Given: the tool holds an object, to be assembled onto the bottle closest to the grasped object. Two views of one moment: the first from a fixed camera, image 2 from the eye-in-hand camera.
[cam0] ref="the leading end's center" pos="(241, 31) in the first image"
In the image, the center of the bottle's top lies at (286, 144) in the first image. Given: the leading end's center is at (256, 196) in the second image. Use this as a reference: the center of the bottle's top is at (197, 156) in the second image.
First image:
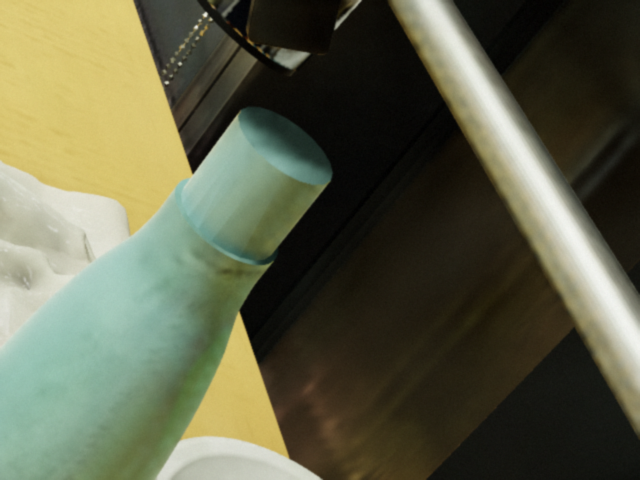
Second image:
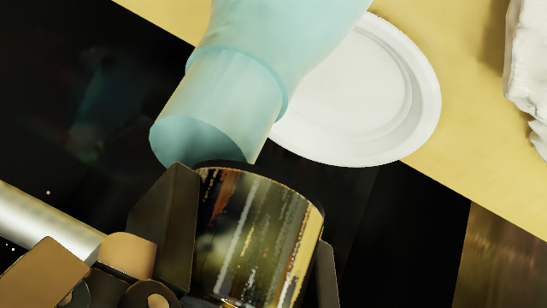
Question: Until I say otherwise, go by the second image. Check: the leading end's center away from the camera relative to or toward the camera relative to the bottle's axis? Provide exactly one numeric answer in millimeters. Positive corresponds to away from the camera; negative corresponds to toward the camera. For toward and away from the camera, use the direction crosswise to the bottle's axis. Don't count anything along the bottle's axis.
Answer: -21
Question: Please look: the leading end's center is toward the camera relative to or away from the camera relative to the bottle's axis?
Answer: Toward
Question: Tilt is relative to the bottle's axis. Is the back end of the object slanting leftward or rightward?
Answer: It slants rightward.
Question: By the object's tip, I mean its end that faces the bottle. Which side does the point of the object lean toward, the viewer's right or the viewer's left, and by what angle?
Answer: The viewer's left, 5°
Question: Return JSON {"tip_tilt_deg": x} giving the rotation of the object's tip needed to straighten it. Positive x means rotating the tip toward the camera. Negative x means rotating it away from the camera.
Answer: {"tip_tilt_deg": -10}
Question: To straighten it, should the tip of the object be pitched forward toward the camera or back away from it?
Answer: The tip should be pitched back away from the camera.
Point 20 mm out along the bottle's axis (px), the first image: (327, 91)
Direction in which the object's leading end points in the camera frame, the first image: [-0.66, 0.70, 0.27]
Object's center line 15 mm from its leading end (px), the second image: (237, 249)
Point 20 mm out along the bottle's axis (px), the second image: (168, 208)
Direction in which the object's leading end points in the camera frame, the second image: [0.30, -0.83, 0.47]
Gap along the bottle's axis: 18 mm
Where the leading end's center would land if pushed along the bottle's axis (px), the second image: (278, 146)
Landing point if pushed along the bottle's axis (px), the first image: (207, 79)
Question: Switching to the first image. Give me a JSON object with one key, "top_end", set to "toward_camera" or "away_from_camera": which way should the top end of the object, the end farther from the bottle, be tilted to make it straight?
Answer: {"top_end": "toward_camera"}
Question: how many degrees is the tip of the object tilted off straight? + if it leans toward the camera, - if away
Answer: +10°
